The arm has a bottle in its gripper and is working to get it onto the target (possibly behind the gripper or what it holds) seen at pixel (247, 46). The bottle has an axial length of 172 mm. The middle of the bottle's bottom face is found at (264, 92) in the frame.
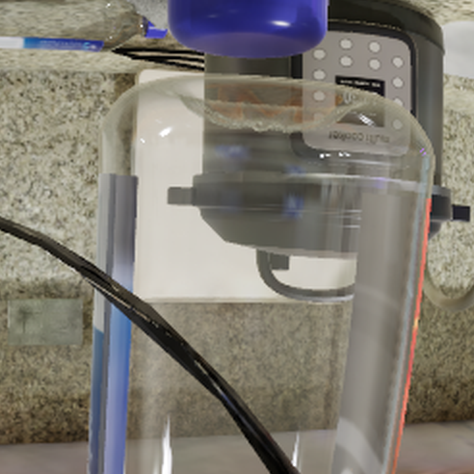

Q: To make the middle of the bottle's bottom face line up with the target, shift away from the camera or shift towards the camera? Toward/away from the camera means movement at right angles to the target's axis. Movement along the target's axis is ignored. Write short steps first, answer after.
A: Leading end at (264, 92), target at (247, 46)
Gap along the axis ≈ 8.3 mm
Pushed straight on, it lands at (264, 52)
Its miss has a component of 5.0 px away from the camera
Scale that way ≈ 1.1 px/mm
Offset = 5.0 / 1.1 = 4.5 mm
Final answer: Towards
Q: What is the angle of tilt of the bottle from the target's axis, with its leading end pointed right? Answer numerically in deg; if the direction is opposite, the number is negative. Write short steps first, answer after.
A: Leading end at (264, 92)
50 mm back along its center line: (248, 341)
If it were straight, that would be at (255, 344)
The difference has a component of 7.4 px left
At about 4.94 px/mm, that's 7.4 / 4.94 = 1.5 mm
Its rear end leans asin(1.5 / 50) = 2° that way, so its leading end points right
Final answer: 2
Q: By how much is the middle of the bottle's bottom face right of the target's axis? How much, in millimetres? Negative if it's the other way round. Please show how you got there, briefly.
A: Leading end at (264, 92), target at (247, 46)
Gap along the axis ≈ 8.3 mm
Pushed straight on, it lands at (264, 52)
Its miss has a component of 17.3 px right
Scale that way ≈ 5.15 px/mm
Offset = 17.3 / 5.15 = 3.4 mm
Final answer: 3.4
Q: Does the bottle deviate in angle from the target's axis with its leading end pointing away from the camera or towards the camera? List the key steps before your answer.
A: If it were straight, the bottle would be seen about 81° from end-on
It's seen about 83° from end-on
Its rear end leans 83 - 81 = 2° away from the camera, so its leading end points towards the camera
Final answer: Towards
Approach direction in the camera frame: [0.02, -0.98, -0.20]
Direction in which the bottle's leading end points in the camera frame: [0.04, -0.97, -0.24]
